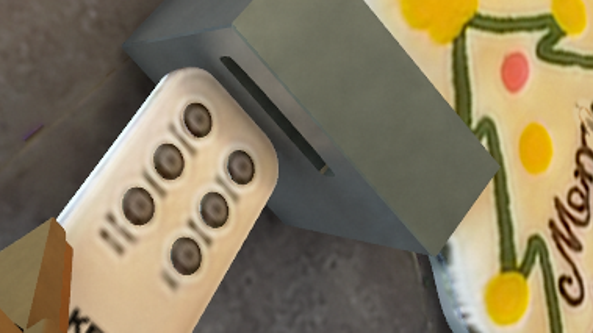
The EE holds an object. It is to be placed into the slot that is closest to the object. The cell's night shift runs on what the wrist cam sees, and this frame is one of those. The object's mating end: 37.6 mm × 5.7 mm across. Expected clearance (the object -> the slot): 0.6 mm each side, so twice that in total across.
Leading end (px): (236, 108)
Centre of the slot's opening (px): (278, 117)
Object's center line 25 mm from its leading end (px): (185, 185)
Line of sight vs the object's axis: 54.4°
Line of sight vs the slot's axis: 69.2°
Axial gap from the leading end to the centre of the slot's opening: 1.7 mm
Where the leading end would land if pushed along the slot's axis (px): (240, 103)
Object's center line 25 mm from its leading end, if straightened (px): (168, 186)
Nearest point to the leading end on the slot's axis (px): (274, 123)
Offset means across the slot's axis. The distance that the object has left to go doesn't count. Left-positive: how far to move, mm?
-8.8 mm
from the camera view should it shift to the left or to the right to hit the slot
to the right
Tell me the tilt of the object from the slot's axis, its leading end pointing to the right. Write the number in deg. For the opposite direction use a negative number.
-6.4
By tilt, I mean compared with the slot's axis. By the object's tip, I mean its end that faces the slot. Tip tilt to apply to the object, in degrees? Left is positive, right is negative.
-6.4°
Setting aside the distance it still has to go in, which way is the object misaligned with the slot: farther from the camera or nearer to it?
Farther
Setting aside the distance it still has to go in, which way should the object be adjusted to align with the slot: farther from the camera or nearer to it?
Nearer
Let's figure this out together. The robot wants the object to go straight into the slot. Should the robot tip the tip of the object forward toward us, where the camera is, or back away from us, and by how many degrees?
Forward toward us, 16.1 degrees.
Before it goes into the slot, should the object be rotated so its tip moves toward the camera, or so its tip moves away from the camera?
It should be rotated so its tip moves toward the camera.
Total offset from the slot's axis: 12.5 mm
